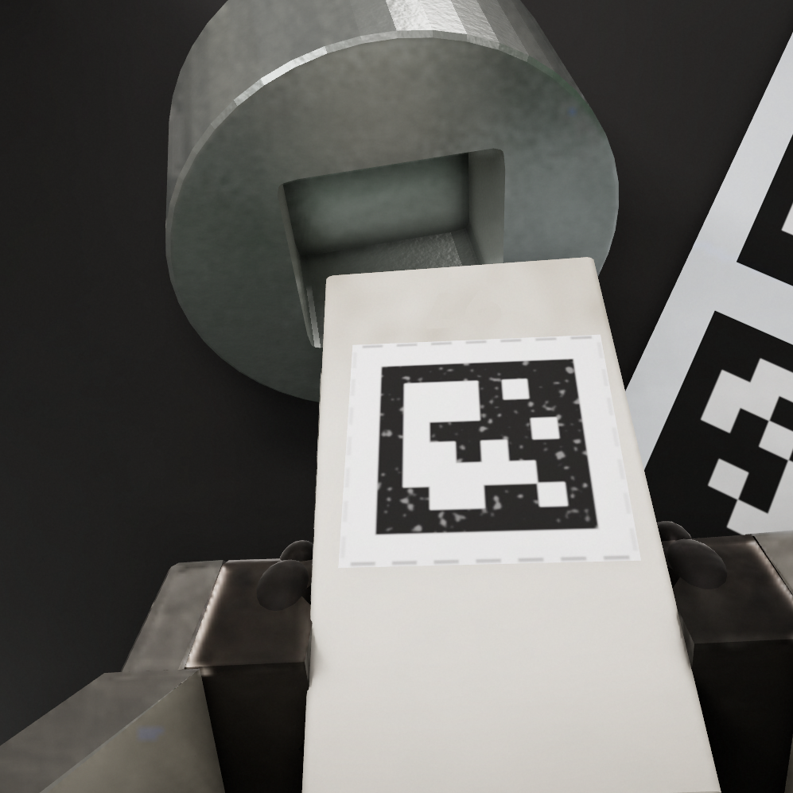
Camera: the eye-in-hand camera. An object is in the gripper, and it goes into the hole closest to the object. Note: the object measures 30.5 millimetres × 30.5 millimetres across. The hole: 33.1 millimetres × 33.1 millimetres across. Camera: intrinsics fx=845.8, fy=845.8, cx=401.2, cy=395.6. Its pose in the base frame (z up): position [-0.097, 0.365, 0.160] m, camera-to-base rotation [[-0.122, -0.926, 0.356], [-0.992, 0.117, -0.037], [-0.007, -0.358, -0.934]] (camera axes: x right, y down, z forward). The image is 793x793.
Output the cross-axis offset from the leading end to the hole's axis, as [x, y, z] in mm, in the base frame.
[-3.0, 3.3, -7.2]
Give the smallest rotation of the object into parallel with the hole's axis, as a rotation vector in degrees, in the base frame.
[3, 4, 8]
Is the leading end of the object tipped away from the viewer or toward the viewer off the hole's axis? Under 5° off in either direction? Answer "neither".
neither
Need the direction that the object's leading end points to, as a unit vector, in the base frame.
[0.95, -0.09, -0.30]
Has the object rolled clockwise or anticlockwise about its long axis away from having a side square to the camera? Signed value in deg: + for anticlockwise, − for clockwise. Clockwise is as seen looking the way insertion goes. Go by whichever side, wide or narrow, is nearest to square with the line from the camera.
-2.1
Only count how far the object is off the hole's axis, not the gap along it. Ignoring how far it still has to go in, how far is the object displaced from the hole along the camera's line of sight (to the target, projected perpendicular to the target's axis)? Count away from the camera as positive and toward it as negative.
-7.1 mm
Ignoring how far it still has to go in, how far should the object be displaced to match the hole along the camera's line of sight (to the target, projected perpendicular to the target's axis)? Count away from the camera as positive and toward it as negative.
+7.1 mm
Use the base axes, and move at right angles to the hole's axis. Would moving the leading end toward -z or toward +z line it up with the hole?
-z
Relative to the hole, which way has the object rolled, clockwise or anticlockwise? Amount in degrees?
0.6° anticlockwise
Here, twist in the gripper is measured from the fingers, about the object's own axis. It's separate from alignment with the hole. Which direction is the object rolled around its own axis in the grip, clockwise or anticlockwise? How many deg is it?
0.3° anticlockwise
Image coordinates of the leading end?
(461, 350)
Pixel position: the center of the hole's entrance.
(399, 256)
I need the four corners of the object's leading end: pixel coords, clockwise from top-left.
(325, 271), (594, 252), (572, 415), (356, 428)
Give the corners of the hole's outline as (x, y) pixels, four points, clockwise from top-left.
(274, 182), (505, 146), (501, 317), (310, 349)
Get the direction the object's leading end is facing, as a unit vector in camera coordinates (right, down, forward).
[-0.02, -0.78, 0.62]
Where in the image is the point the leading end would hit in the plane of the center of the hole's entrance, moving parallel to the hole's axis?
(418, 212)
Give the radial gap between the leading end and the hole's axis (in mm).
8.5
